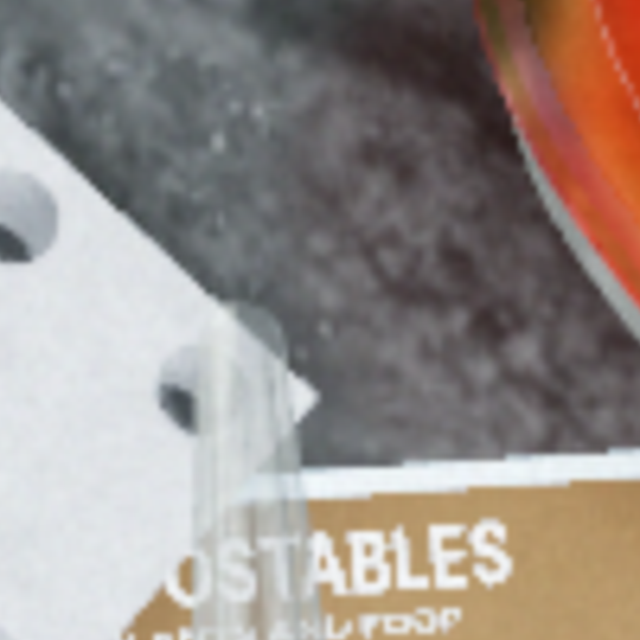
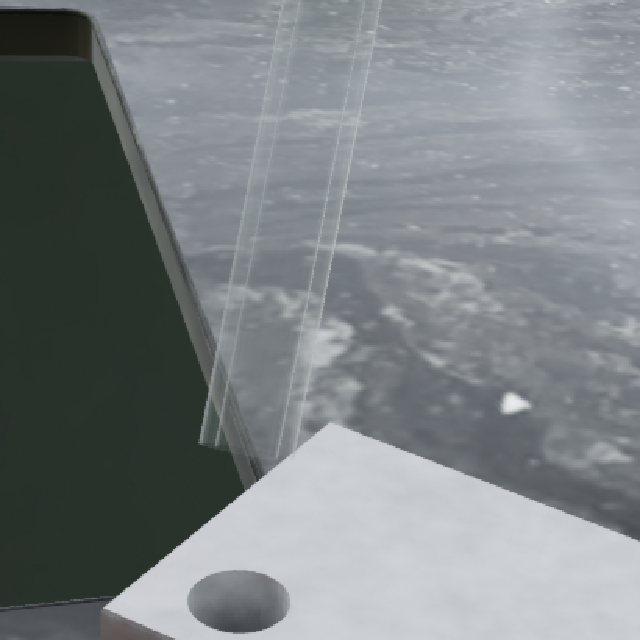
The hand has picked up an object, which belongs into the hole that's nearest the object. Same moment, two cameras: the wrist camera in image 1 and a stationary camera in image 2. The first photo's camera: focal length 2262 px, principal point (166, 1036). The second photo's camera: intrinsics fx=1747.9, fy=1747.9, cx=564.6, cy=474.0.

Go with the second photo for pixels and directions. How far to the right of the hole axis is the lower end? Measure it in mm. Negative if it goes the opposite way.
0.0
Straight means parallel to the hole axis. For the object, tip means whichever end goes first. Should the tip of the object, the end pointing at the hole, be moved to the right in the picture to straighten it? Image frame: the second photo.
Yes
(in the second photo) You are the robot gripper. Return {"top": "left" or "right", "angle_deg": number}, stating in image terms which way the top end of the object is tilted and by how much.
{"top": "right", "angle_deg": 8}
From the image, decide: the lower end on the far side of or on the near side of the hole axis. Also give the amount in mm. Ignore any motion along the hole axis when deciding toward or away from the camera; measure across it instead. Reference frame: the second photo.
Far side, 0.2 mm
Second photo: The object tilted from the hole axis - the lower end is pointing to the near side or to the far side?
Near side
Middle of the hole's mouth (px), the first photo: (201, 389)
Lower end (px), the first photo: (240, 347)
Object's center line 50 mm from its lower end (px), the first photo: (247, 467)
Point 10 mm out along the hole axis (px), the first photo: (220, 368)
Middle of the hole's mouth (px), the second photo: (239, 600)
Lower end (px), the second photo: (246, 452)
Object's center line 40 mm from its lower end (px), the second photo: (318, 72)
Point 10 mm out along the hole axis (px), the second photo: (242, 527)
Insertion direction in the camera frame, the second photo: [-0.14, 0.82, 0.55]
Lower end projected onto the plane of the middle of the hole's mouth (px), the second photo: (239, 599)
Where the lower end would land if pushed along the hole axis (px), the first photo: (200, 391)
